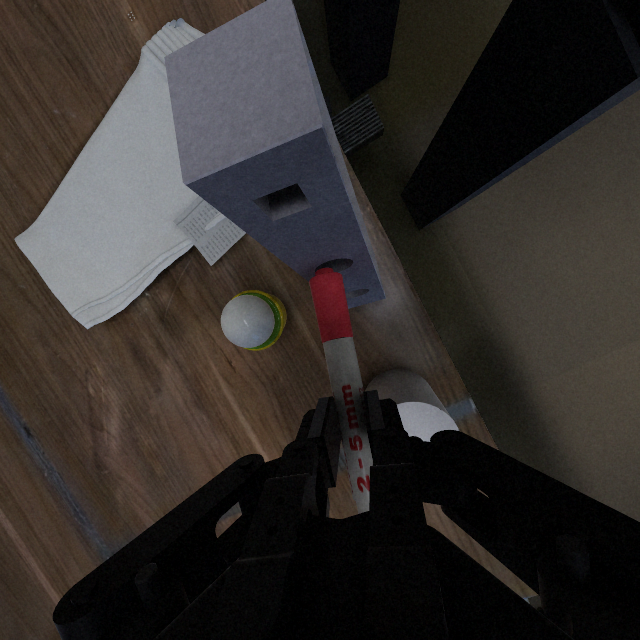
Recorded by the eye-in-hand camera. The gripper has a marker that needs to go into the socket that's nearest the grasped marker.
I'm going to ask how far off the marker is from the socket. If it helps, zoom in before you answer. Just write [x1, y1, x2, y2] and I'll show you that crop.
[280, 230, 450, 400]
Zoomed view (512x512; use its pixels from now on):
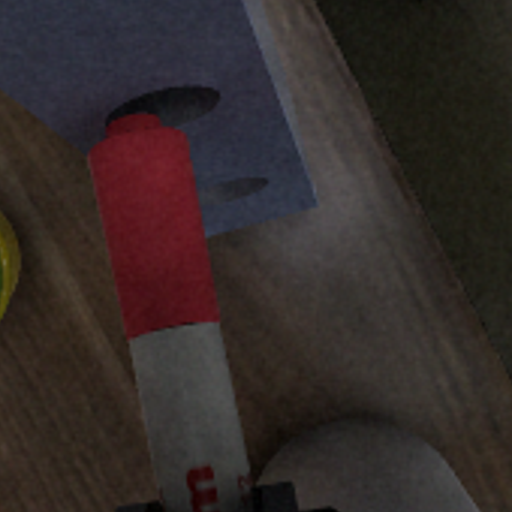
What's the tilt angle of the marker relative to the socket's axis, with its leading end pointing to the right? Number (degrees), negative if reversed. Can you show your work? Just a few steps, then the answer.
Leading end at (132, 122)
50 mm back along its center line: (187, 399)
If it were straight, that would be at (196, 398)
The difference has a component of 8.9 px to the left
At about 5.94 px/mm, that's 8.9 / 5.94 = 1.5 mm
Its back end leans asin(1.5 / 50) = 2° that way, so its leading end points to the right
Answer: 2
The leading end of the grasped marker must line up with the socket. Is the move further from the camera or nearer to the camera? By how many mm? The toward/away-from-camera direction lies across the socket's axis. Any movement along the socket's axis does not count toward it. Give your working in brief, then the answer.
Leading end at (132, 122), socket at (162, 110)
Gap along the axis ≈ 0.2 mm
Pushed straight in, it lands at (132, 121)
Its miss has a component of 2.9 px further from the camera
Scale that way ≈ 1.9 px/mm
Offset = 2.9 / 1.9 = 1.5 mm
Answer: nearer, 1.5 mm
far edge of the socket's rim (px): (166, 129)
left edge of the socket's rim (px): (105, 125)
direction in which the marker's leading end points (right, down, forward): [-0.18, -0.96, 0.20]
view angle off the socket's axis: 70°
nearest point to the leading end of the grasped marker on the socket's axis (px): (163, 111)
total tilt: 2°
